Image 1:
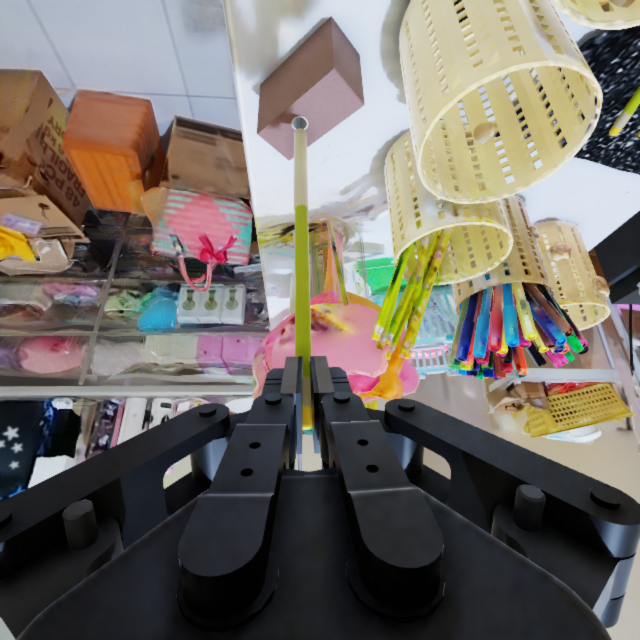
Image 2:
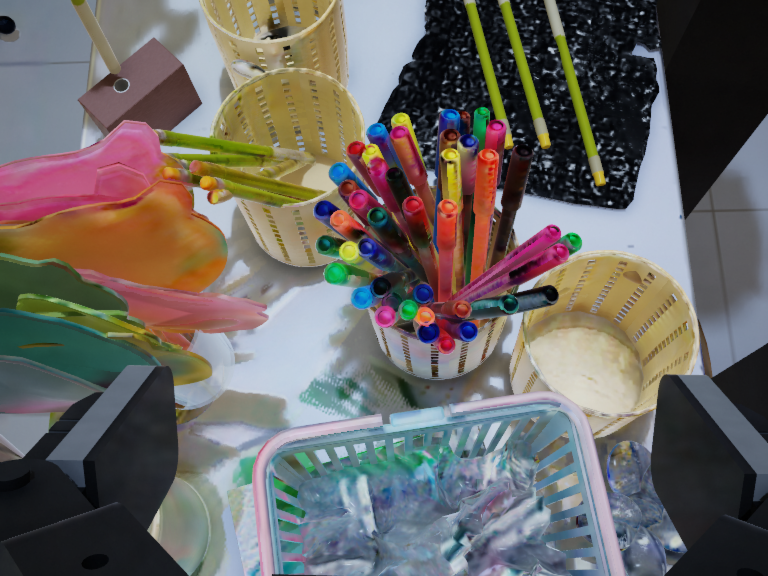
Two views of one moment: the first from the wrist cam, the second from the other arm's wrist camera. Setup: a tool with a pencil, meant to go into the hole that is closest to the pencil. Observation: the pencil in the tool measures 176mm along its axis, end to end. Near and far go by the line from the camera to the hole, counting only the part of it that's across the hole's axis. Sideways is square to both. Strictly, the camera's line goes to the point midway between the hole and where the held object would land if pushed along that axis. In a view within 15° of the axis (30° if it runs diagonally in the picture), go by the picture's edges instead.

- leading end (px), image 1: (300, 132)
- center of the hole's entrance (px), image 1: (299, 123)
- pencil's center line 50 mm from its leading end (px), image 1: (301, 191)
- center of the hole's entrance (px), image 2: (121, 85)
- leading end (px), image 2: (115, 70)
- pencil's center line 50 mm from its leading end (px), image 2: (86, 15)
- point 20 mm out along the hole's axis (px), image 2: (110, 67)
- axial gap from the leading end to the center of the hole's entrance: 11.4 mm
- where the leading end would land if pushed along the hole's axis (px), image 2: (122, 80)
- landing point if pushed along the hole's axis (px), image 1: (300, 119)
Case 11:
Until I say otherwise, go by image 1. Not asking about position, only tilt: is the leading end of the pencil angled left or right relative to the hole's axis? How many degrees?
left, 1°
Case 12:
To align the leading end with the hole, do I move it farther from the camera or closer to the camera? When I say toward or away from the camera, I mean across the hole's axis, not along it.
farther
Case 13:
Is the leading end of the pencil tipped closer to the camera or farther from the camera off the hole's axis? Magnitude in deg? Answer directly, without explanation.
farther, 4°
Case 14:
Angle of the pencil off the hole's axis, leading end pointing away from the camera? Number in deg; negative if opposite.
4
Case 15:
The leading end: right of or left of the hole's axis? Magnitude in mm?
right, 0.2 mm
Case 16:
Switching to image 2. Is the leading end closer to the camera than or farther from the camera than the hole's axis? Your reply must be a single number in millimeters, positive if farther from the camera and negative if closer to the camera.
2.7
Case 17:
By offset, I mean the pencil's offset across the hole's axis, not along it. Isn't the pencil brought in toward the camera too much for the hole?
No
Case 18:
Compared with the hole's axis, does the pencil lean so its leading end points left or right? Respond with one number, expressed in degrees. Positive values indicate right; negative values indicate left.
-3
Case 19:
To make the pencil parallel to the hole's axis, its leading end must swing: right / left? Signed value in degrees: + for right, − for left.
3
